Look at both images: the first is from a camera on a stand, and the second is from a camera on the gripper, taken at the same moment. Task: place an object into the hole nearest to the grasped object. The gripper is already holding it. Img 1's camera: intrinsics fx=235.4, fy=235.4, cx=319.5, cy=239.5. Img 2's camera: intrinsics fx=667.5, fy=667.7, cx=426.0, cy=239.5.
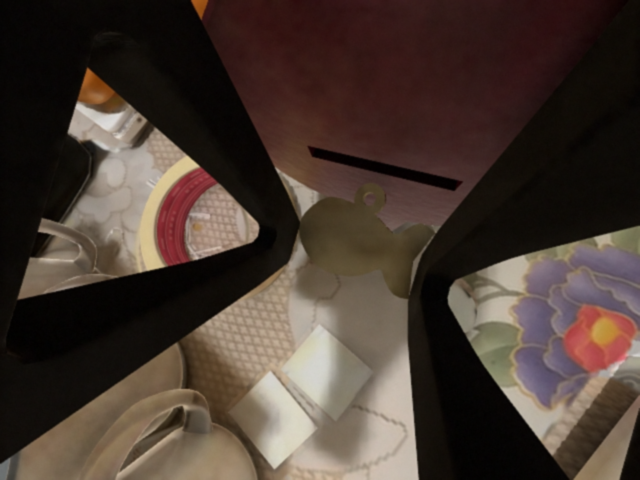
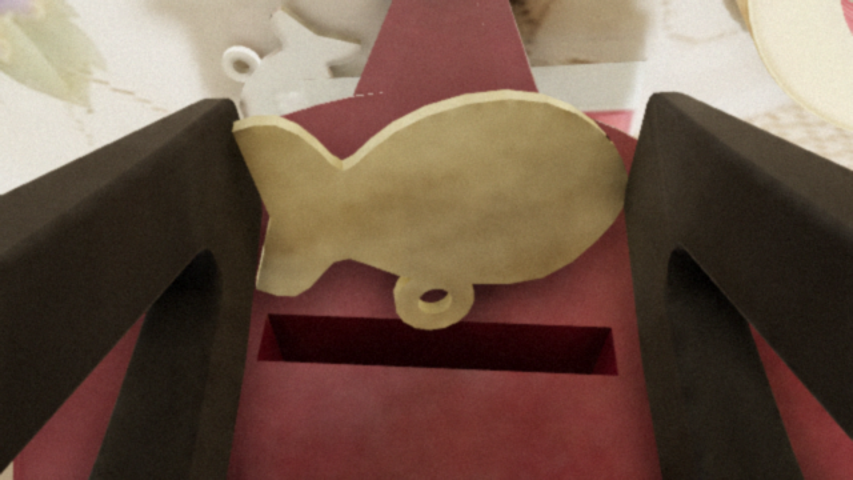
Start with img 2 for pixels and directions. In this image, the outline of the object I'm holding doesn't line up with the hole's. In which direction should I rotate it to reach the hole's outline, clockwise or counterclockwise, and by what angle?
Clockwise, 11°.

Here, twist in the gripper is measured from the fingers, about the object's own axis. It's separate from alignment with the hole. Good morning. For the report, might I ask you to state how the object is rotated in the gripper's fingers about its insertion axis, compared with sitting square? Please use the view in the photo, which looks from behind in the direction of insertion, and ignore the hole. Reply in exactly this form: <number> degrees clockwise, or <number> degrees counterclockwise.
10 degrees counterclockwise

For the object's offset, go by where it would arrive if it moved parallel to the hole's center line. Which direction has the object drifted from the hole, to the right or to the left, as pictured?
It has drifted to the left.

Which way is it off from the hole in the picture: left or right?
Left

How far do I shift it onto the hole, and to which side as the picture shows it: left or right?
0.6 mm to the right

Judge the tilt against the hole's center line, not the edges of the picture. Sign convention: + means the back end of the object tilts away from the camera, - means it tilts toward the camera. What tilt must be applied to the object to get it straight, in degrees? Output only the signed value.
-14

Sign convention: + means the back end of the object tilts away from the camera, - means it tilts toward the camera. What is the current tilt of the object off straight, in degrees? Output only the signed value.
+14

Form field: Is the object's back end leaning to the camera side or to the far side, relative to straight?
The back end leans 14° to the far side.
